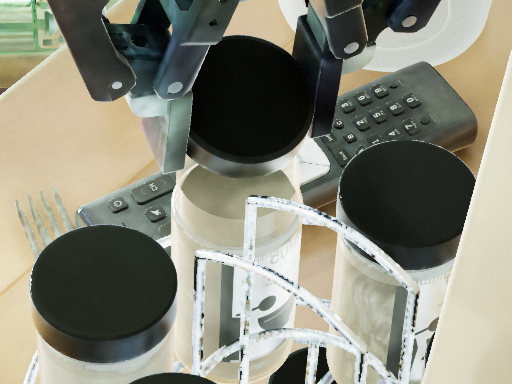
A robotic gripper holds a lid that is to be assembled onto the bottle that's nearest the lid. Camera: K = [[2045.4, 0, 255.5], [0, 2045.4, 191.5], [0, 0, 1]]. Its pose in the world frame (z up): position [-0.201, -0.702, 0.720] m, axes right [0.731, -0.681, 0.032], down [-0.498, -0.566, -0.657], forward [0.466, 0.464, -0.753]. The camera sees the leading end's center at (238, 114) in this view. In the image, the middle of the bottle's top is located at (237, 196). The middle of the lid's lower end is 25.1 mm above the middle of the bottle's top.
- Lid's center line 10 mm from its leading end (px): (243, 100)
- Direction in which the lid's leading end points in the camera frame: [-0.17, 0.41, 0.90]
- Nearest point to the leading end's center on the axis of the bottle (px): (239, 143)
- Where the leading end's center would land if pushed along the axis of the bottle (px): (236, 167)
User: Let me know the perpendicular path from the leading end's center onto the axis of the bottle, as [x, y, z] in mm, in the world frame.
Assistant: [-8.2, -9.5, 0.0]
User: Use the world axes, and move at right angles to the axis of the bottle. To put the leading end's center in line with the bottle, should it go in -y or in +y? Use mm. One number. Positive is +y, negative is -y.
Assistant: -9
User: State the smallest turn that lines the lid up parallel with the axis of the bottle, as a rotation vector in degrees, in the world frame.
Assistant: [-18, 5, 0]
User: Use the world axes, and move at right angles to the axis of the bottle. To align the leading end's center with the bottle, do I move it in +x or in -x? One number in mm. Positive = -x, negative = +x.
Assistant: 8
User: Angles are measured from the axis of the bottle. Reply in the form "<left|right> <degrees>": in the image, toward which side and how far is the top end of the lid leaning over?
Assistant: right 9
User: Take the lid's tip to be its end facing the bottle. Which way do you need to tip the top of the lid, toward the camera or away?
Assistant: away
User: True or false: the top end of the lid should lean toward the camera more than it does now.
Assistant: False
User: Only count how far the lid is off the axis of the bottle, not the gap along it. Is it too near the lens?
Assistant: No
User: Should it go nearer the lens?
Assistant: Yes
